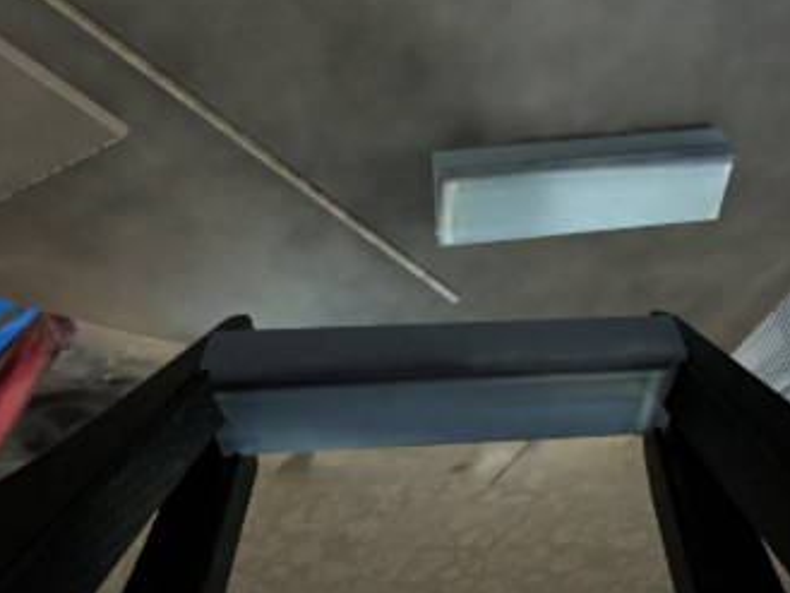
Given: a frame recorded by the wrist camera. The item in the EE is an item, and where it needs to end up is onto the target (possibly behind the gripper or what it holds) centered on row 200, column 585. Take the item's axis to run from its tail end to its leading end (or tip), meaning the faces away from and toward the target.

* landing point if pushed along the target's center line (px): [426, 209]
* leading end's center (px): [445, 364]
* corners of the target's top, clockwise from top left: [434, 174], [737, 146], [716, 222], [437, 251]
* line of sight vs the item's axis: 56°
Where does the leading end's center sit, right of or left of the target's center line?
left
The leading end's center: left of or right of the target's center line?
left
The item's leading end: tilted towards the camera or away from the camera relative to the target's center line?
away
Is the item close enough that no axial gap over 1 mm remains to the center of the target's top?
no
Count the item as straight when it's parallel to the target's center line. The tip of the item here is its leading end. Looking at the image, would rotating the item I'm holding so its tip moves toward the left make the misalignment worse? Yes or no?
No
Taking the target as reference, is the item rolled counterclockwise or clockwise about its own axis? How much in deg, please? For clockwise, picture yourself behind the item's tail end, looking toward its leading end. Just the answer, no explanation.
1° clockwise
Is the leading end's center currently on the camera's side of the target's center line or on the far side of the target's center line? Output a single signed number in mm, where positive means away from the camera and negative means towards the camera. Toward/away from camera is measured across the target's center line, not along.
-9
